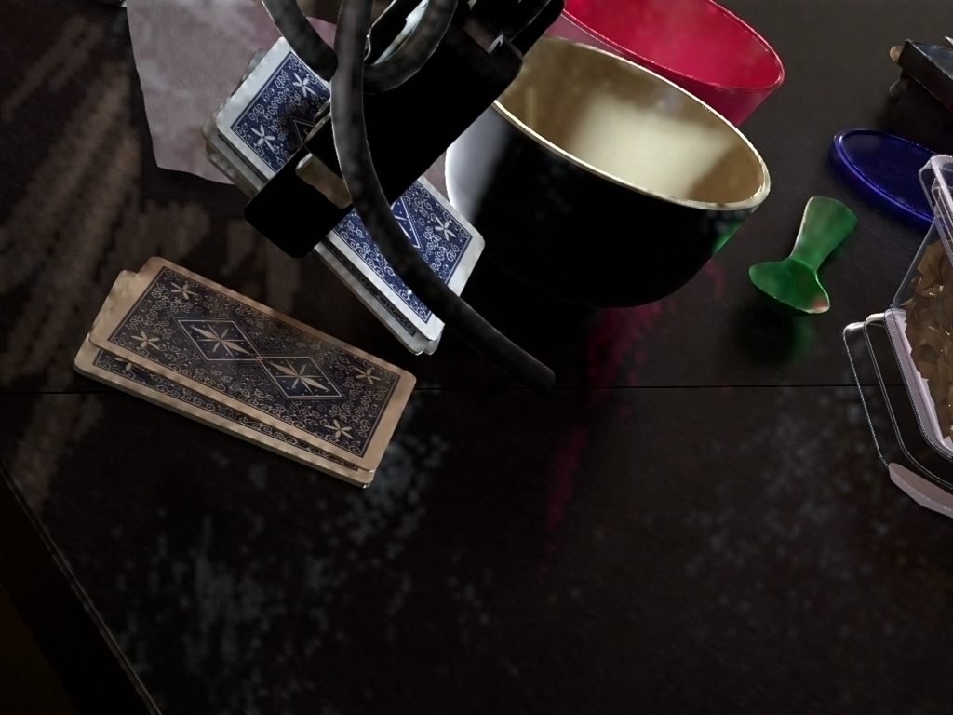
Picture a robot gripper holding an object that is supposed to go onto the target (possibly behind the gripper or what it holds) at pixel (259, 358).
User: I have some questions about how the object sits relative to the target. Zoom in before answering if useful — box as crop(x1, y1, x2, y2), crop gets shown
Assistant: crop(0, 0, 580, 580)
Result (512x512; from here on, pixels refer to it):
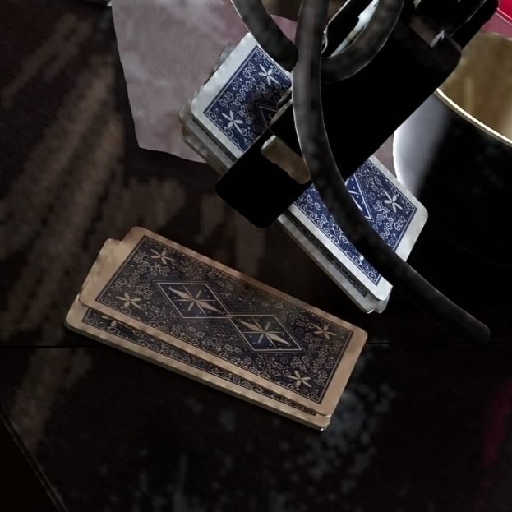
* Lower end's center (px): (302, 176)
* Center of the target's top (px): (229, 316)
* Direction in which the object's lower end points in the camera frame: [-0.68, 0.51, 0.52]
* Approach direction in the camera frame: [-0.39, 0.80, 0.45]
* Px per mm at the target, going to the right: 3.0

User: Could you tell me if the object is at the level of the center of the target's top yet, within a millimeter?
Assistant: No
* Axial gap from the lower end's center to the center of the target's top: 46.2 mm
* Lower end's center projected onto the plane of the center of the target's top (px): (253, 289)

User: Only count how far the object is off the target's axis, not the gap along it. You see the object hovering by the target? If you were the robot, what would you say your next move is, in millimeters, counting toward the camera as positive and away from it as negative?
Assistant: +23.8 mm

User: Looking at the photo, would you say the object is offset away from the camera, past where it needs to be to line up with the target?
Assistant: Yes

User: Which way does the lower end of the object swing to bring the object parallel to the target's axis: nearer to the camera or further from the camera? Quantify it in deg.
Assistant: Nearer, 10°

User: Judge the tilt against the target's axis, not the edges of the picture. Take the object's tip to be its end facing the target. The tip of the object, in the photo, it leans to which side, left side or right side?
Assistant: left

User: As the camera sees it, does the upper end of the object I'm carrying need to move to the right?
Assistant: No

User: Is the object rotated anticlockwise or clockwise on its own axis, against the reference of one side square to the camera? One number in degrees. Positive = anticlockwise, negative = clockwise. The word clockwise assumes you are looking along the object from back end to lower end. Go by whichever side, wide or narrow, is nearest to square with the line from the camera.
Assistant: +10

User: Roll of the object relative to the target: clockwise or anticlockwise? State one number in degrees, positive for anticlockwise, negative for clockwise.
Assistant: +1
